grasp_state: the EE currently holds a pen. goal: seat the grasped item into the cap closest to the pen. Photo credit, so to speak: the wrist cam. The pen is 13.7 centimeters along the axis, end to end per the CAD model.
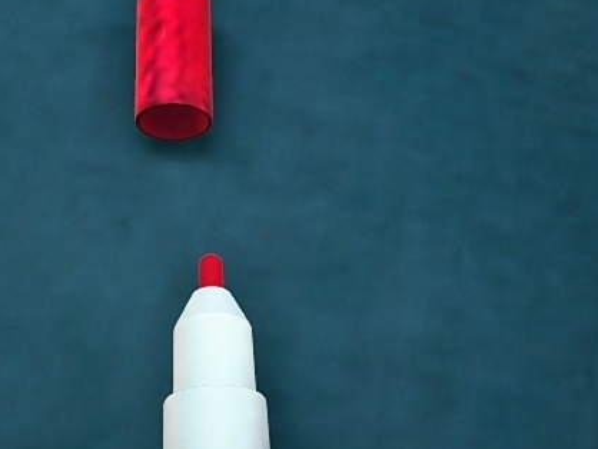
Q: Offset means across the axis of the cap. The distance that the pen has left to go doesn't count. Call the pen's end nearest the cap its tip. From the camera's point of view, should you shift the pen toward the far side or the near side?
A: The far side

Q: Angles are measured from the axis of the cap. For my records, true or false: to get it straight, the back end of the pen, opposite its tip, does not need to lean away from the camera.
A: False

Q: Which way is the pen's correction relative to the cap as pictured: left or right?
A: Left

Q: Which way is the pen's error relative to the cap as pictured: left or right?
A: Right
